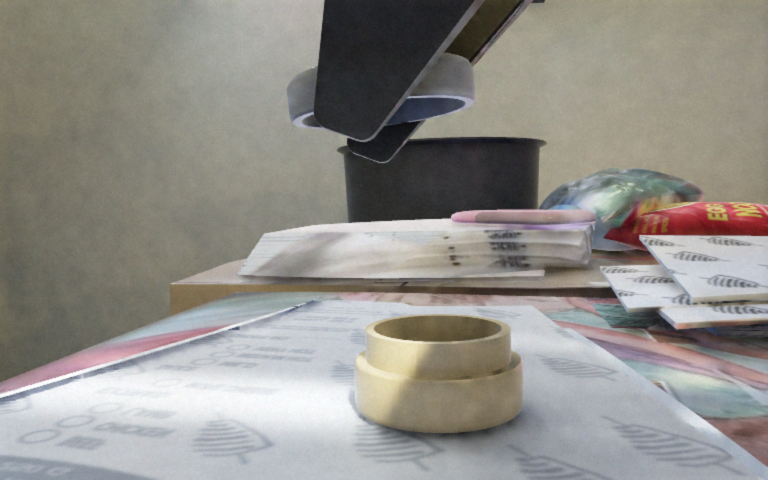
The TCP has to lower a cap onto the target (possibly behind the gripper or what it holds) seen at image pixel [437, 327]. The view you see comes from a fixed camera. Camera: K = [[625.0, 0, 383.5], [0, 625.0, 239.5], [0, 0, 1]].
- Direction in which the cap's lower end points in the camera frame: [0.11, 0.99, 0.05]
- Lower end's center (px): (383, 114)
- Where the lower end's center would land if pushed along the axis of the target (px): (388, 337)
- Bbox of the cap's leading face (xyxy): [290, 94, 476, 129]
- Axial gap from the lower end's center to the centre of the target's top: 48 mm
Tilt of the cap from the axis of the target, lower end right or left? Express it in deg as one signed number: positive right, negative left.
5
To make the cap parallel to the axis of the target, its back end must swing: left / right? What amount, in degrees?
Right, 5°
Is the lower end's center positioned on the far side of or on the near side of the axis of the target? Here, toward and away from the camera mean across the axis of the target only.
Near side
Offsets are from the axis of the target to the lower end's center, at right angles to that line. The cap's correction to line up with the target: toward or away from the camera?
Away
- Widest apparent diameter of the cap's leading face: 187 px
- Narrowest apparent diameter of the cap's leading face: 27 px
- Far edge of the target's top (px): (434, 313)
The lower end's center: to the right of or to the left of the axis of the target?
Left
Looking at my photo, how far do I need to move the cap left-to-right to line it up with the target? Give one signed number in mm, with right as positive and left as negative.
+11 mm
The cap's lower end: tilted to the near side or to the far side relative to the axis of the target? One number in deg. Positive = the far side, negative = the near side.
0
